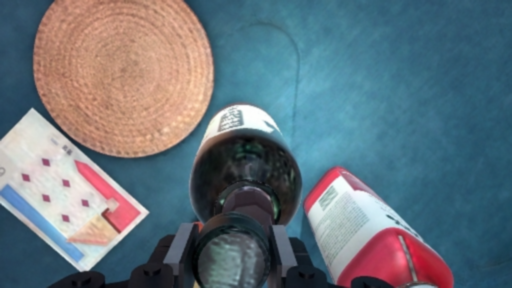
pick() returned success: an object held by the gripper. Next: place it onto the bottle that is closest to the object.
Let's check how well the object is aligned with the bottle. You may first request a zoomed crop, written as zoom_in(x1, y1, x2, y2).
zoom_in(130, 128, 290, 288)
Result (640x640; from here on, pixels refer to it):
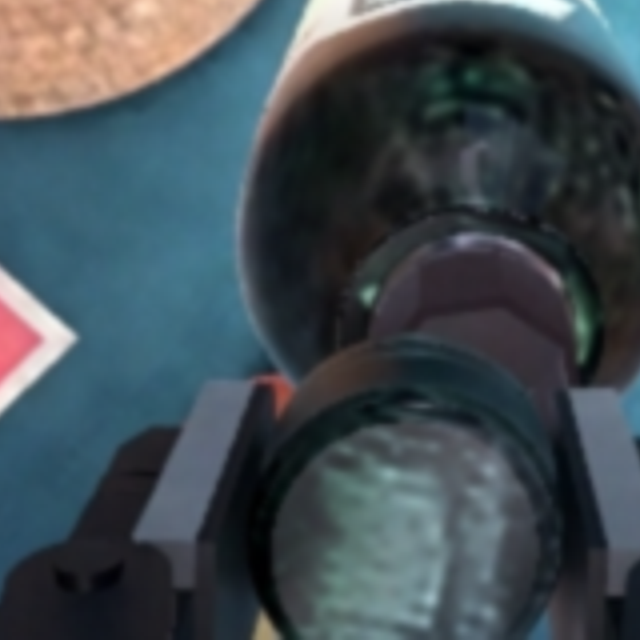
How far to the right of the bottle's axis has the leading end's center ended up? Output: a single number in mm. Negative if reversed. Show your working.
Leading end at (409, 471), bottle at (477, 397)
Gap along the axis ≈ 8.3 mm
Pushed straight on, it lands at (409, 432)
Its miss has a component of 68.1 px to the left
Scale that way ≈ 9.28 px/mm
Offset = 68.1 / 9.28 = 7.3 mm
Answer: -7.3
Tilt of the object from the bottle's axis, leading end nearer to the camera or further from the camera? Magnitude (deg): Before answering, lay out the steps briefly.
If it were straight, the object would be seen about 29° from end-on
It's seen about 22° from end-on
Its back end leans 29 - 22 = 7° nearer to the camera, so its leading end points further from the camera
Answer: 7° further
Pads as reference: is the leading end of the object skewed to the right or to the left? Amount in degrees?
1° left
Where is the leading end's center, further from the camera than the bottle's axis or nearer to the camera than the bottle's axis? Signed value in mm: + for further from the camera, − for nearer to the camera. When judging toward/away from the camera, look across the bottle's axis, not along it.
3.8
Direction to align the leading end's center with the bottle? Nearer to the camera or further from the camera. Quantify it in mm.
3.8 mm nearer
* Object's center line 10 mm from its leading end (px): (407, 511)
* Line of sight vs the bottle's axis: 26°
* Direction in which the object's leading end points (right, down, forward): [-0.05, -0.10, 0.99]
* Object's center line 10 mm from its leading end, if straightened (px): (407, 522)
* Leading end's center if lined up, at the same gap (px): (479, 433)
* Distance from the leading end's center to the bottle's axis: 8.3 mm
